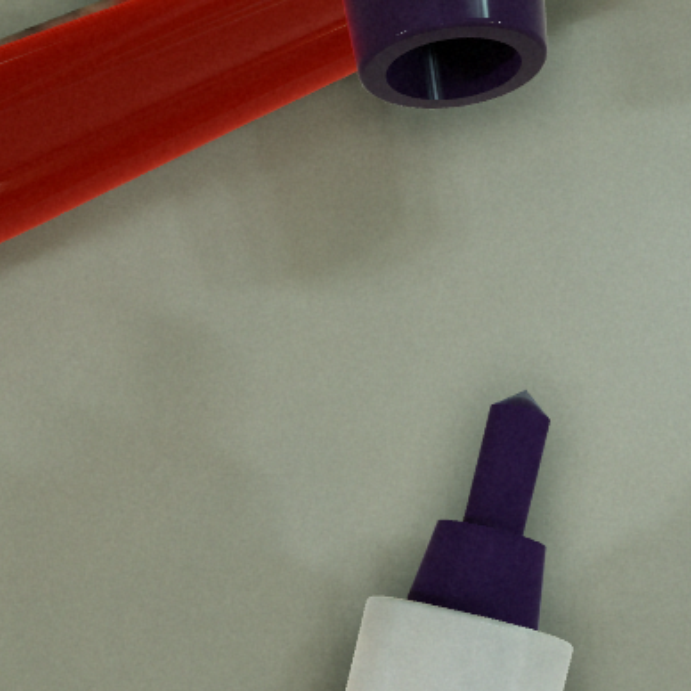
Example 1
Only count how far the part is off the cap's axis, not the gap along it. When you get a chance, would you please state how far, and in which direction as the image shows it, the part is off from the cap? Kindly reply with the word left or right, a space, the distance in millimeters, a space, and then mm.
right 2.4 mm

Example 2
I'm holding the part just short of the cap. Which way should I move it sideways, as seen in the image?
Left.

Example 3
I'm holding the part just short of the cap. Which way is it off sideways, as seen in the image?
Right.

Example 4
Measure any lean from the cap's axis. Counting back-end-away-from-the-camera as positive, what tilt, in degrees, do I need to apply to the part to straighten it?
3 degrees

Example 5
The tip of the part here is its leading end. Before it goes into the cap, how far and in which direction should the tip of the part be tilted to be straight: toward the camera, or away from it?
3° toward the camera

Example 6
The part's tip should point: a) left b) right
a

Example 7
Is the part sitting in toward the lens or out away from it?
in

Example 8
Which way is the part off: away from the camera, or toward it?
toward

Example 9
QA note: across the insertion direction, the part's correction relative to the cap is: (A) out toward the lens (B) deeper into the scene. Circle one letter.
B
